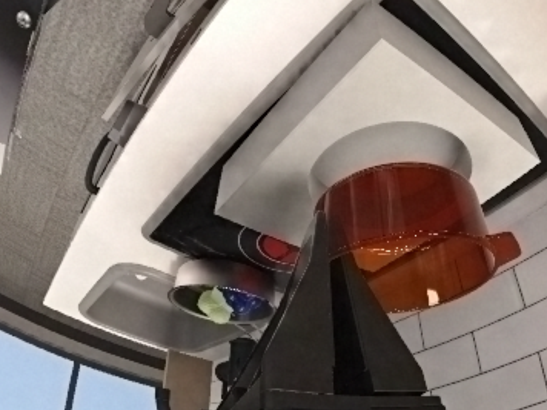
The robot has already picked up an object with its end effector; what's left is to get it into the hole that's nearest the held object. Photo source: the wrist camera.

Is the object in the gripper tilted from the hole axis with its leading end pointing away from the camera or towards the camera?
towards
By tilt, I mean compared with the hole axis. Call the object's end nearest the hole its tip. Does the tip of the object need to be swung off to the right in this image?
No.
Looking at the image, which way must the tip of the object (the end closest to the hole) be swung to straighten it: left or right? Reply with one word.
left
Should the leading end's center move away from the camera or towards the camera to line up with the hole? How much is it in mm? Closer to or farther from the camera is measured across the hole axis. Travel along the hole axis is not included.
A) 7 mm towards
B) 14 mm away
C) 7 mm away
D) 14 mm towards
A
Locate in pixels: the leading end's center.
(395,211)
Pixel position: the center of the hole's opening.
(391,183)
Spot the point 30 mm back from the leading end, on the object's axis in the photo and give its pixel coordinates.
(402,265)
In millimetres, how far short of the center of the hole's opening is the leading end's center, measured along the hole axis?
12 mm
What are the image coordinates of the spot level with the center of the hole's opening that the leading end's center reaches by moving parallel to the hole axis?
(392,191)
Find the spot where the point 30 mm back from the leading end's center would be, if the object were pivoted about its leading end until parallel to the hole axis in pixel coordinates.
(404,264)
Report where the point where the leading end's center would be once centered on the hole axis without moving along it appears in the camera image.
(395,203)
